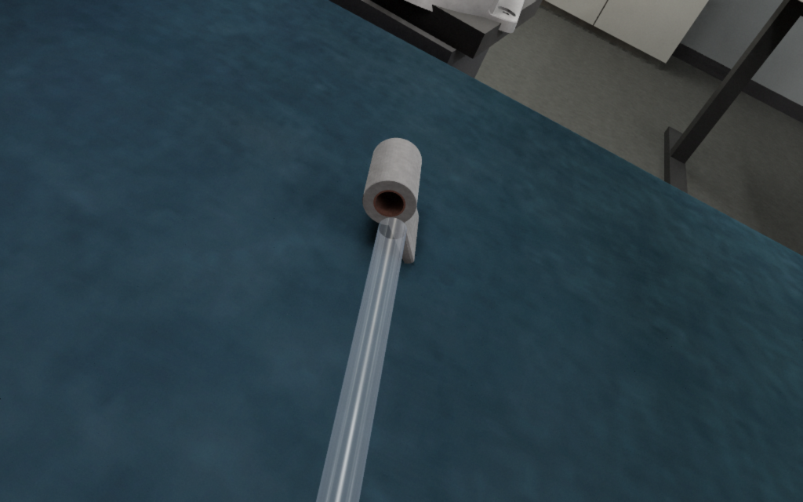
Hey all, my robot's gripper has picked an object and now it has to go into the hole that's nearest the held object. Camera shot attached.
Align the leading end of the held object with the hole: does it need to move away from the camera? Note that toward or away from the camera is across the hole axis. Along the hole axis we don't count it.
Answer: yes
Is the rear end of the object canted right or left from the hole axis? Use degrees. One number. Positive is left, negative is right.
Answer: 2
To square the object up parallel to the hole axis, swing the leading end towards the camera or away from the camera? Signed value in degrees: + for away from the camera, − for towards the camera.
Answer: 5
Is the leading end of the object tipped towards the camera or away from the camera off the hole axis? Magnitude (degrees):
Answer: towards, 5°
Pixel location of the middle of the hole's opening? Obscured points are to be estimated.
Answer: (389, 203)
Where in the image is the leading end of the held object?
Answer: (392, 228)
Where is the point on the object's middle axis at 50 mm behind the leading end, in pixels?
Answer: (372, 330)
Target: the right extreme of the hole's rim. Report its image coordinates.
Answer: (403, 206)
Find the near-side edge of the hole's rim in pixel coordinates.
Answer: (391, 191)
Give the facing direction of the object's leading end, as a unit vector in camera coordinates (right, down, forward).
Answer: [0.12, -0.68, 0.72]
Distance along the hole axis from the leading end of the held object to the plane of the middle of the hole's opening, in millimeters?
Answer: 20 mm
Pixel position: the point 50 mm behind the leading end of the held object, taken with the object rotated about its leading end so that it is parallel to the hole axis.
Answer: (377, 321)
